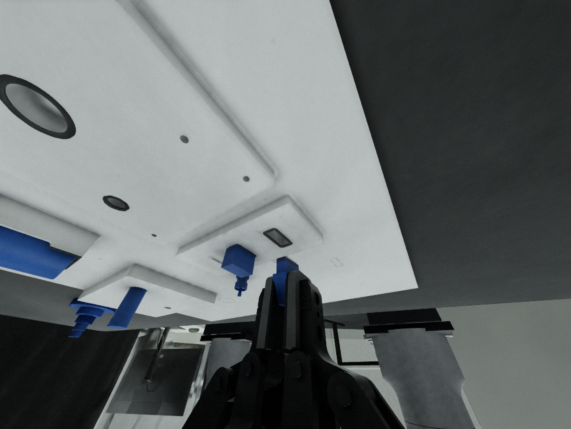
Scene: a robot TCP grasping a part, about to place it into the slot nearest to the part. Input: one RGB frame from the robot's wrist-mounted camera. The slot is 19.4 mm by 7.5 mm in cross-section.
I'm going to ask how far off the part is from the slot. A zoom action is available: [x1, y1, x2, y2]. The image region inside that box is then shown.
[240, 220, 340, 320]
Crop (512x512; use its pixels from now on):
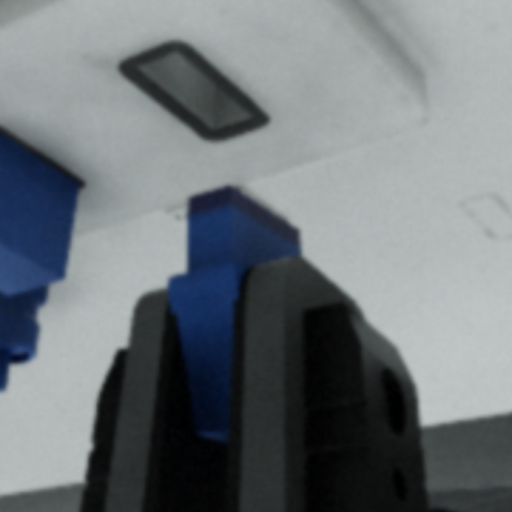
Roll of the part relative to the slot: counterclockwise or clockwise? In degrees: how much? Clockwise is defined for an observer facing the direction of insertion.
Clockwise, 1 degree
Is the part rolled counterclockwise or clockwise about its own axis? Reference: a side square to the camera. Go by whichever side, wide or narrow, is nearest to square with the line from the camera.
Counterclockwise
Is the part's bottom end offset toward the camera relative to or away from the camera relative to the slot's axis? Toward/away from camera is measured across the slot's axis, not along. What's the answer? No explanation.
Away
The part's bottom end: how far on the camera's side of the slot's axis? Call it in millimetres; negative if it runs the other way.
-3.7
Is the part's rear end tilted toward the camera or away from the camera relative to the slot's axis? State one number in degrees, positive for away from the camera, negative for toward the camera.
5
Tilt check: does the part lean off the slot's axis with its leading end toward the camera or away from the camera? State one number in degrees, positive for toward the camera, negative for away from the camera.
5
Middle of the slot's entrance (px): [196, 95]
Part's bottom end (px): [246, 214]
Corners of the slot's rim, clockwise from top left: [133, 68], [177, 50], [256, 119], [213, 134]
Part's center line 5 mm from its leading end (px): [247, 251]
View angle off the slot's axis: 55 degrees
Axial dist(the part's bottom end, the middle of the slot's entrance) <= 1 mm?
No
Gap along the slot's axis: 16.1 mm
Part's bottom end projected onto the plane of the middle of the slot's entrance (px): [247, 111]
